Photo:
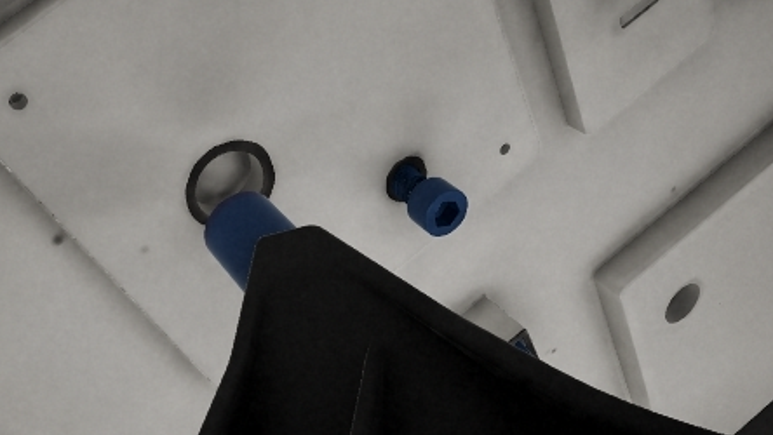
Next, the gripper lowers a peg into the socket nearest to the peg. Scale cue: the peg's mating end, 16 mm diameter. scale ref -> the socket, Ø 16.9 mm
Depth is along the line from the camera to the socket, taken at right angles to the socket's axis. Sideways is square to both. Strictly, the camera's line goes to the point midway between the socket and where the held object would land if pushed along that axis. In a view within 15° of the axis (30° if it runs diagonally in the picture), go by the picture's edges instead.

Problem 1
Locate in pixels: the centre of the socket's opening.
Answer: (231, 186)

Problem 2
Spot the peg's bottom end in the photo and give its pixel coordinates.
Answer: (238, 225)

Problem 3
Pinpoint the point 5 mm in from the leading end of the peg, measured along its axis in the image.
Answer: (250, 237)

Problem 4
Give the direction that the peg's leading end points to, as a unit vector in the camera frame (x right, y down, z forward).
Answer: [-0.52, -0.50, 0.69]

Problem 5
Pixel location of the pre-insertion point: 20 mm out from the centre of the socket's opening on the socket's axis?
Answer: (269, 226)

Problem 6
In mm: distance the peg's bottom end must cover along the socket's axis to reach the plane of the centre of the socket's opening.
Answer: 20 mm

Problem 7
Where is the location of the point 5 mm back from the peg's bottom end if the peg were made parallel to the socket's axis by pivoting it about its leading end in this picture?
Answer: (249, 236)

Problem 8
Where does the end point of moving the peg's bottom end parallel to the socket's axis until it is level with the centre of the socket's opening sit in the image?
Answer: (202, 184)

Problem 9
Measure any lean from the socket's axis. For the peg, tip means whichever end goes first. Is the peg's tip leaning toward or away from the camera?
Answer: It's leaning toward the camera.

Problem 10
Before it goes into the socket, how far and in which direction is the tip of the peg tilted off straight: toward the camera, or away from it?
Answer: 4° toward the camera

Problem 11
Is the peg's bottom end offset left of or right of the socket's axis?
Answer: left

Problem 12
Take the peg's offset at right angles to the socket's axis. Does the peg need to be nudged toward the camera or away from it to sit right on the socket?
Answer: Away from it

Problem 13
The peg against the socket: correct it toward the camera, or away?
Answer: away
